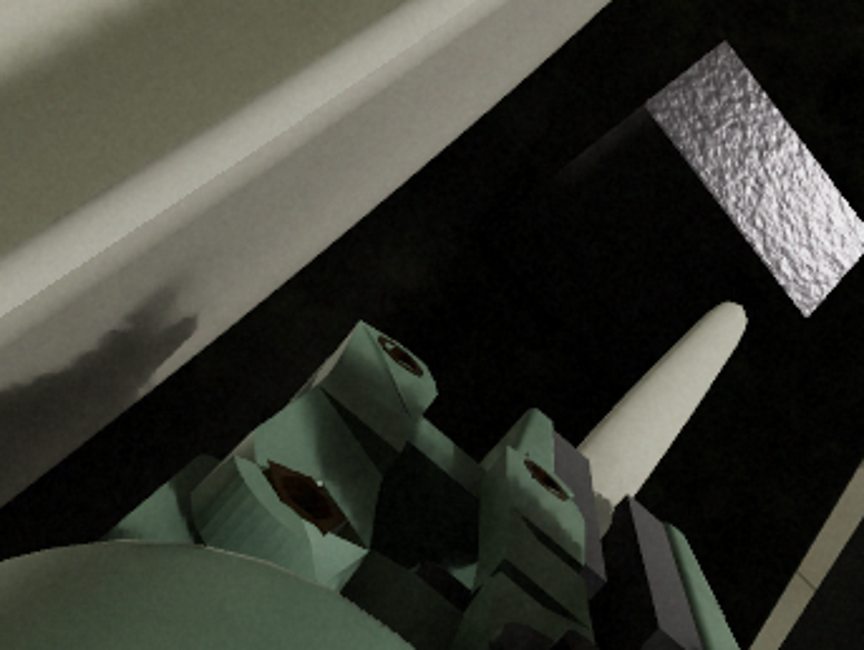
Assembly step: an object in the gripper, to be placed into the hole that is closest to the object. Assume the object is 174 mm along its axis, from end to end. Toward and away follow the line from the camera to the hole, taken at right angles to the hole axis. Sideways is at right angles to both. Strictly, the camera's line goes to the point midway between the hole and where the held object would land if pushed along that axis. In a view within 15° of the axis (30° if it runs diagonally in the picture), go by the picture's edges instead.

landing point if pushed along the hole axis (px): (764, 280)
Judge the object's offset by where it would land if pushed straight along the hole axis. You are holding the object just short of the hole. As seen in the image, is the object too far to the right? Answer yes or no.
Yes
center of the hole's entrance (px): (745, 291)
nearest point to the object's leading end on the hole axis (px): (721, 317)
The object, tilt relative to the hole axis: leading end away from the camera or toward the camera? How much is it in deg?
toward, 8°
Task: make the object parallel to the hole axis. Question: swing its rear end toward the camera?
yes
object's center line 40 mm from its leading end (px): (611, 464)
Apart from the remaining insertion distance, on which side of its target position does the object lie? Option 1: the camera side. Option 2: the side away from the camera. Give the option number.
1
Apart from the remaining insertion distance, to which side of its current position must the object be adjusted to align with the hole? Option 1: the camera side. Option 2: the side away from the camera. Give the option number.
2
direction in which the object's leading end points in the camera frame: [0.60, -0.65, 0.47]
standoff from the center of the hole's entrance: 8.9 mm
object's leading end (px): (739, 306)
